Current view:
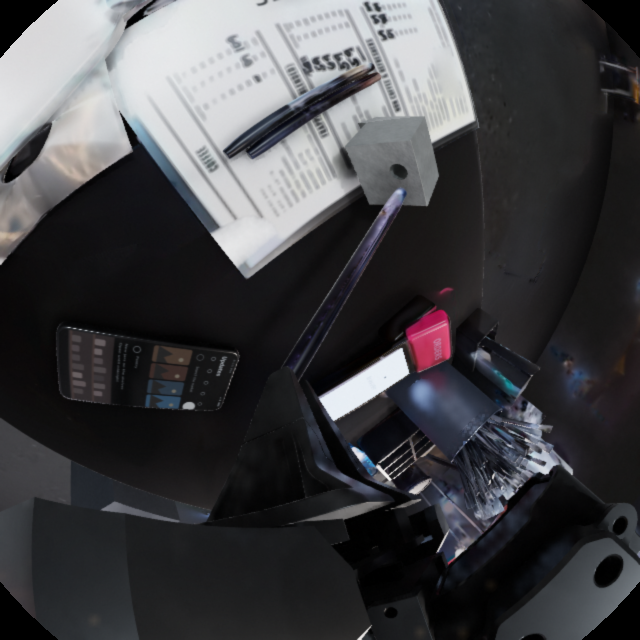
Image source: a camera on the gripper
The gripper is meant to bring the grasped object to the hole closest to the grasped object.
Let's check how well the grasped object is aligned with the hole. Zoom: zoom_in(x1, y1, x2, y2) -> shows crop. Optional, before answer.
zoom_in(340, 140, 440, 240)
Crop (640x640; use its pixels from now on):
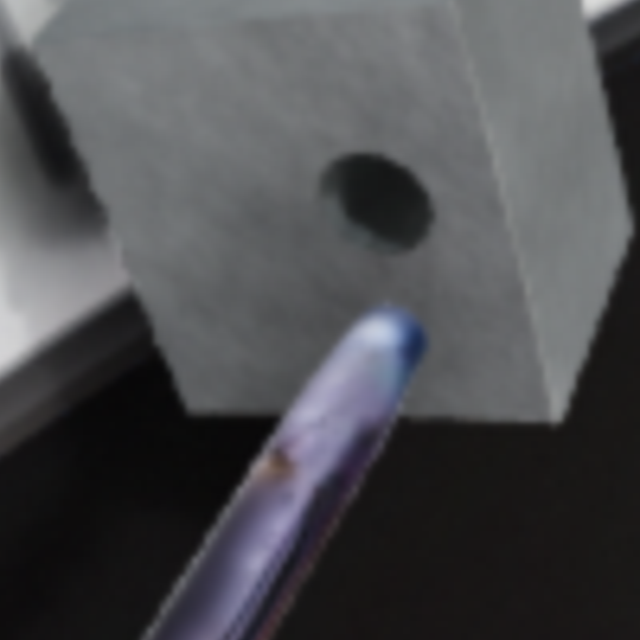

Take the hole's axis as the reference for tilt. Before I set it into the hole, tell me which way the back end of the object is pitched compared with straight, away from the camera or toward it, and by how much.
Away from the camera by 1.8°

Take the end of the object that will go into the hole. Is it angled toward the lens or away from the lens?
Toward the lens

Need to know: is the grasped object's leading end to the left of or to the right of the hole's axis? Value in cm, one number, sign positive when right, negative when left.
0.8

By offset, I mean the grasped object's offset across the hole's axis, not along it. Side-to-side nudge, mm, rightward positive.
-8 mm

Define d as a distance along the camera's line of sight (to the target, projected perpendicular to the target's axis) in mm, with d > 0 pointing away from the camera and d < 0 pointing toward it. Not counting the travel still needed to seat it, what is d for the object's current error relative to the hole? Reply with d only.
9

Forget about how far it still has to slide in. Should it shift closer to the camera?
Yes

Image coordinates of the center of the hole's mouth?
[374, 204]

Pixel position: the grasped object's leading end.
[394, 332]

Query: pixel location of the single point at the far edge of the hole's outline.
[353, 246]

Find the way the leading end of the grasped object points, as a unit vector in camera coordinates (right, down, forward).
[0.50, -0.81, 0.30]

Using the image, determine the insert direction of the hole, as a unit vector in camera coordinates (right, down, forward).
[0.46, -0.83, 0.33]

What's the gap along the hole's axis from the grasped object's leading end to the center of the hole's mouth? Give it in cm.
0.7 cm

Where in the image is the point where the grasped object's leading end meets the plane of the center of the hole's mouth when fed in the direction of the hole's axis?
[411, 297]

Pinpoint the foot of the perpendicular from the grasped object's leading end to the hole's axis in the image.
[355, 237]

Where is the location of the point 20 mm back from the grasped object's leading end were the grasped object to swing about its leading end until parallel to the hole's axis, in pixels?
[336, 445]
